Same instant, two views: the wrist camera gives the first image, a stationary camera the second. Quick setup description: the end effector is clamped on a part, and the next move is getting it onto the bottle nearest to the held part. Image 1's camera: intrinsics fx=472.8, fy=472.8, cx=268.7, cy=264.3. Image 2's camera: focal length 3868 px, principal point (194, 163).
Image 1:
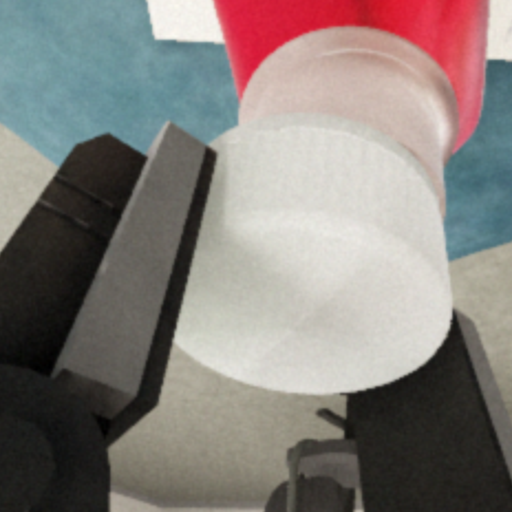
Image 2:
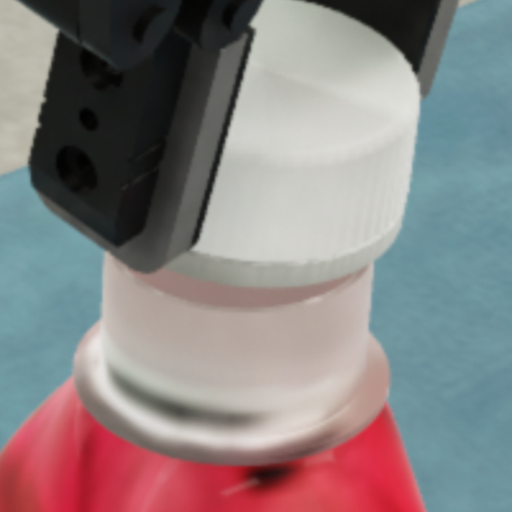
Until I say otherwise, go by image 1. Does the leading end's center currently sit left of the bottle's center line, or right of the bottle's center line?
left
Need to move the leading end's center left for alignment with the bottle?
no
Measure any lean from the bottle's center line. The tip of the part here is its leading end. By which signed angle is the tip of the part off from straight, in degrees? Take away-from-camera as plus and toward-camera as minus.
+4°
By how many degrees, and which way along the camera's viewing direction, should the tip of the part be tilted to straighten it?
4° toward the camera
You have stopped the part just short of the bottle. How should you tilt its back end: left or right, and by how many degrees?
Left, 2°
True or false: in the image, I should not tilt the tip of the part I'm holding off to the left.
True
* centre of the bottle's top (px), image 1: (334, 215)
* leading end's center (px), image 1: (305, 227)
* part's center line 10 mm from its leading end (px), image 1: (299, 275)
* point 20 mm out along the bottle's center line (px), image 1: (322, 320)
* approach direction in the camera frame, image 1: [0.17, -0.79, 0.59]
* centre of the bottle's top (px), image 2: (240, 238)
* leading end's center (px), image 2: (243, 197)
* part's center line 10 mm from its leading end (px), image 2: (251, 132)
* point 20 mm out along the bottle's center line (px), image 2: (246, 103)
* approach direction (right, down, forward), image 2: [-0.03, 0.85, 0.52]
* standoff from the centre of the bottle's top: 0.3 cm
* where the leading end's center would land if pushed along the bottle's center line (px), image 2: (242, 220)
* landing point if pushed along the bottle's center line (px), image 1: (307, 211)
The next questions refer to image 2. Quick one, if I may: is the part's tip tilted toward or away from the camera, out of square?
Away
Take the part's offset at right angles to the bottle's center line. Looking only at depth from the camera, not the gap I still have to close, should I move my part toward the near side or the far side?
Toward the near side.
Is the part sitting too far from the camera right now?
Yes
